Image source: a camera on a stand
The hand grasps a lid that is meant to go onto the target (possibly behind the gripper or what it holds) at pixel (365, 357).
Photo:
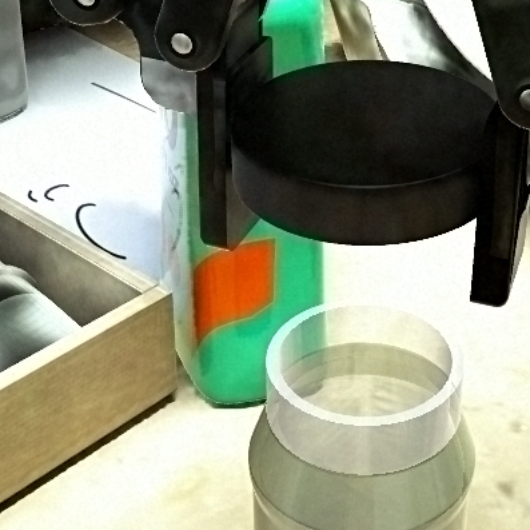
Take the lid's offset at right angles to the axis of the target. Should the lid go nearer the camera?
No

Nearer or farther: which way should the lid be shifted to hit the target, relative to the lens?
Farther

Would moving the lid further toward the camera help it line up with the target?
No
